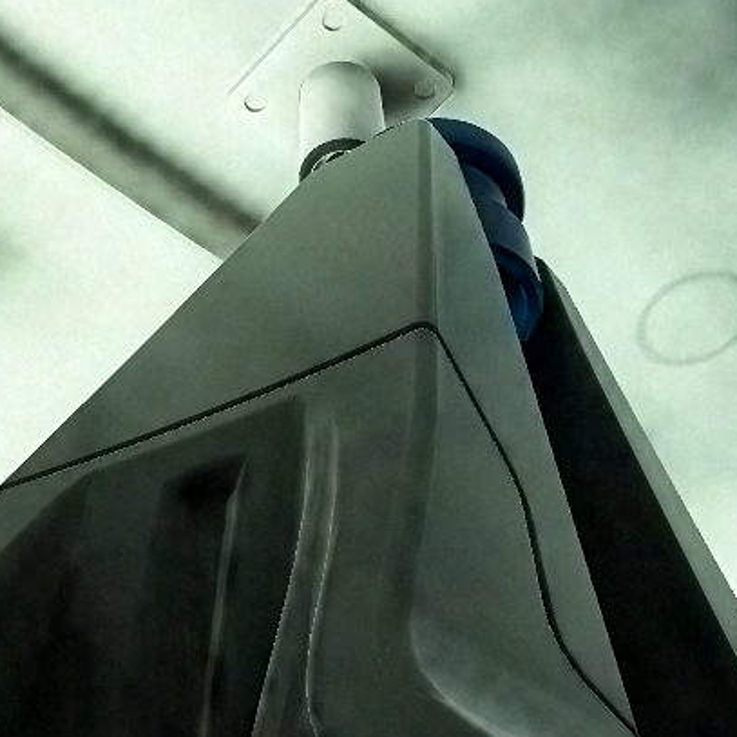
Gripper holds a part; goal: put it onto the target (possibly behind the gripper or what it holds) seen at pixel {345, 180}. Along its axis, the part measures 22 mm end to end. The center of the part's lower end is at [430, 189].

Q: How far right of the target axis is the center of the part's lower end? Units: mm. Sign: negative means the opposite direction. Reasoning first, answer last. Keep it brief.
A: Leading end at [430, 189], target at [345, 180]
Gap along the axis ≈ 9.5 mm
Pushed straight on, it lands at [419, 129]
Its miss has a component of 80.0 px right
Scale that way ≈ 11.17 px/mm
Offset = 80.0 / 11.17 = 7.2 mm
Final answer: 7.2
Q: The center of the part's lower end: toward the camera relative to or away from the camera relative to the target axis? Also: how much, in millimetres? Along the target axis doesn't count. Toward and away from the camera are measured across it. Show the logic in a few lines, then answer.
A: Leading end at [430, 189], target at [345, 180]
Gap along the axis ≈ 9.5 mm
Pushed straight on, it lands at [419, 129]
Its miss has a component of 41.7 px toward the camera
Scale that way ≈ 9.28 px/mm
Offset = 41.7 / 9.28 = 4.5 mm
Final answer: toward, 4.5 mm
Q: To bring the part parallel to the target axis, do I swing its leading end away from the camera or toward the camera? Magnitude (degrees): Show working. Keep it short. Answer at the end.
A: Leading end at [430, 189]
10 mm back along its center line: [442, 267]
If it were straight, that would be at [444, 265]
The difference has a component of 2.4 px away from the camera
At about 10.36 px/mm, that's 2.4 / 10.36 = 0.2 mm
Its back end leans asin(0.2 / 10) = 1° that way, so its leading end points toward the camera
Final answer: away, 1°
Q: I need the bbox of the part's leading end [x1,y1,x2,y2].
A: [340, 114, 519, 258]
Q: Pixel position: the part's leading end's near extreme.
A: [423, 114]
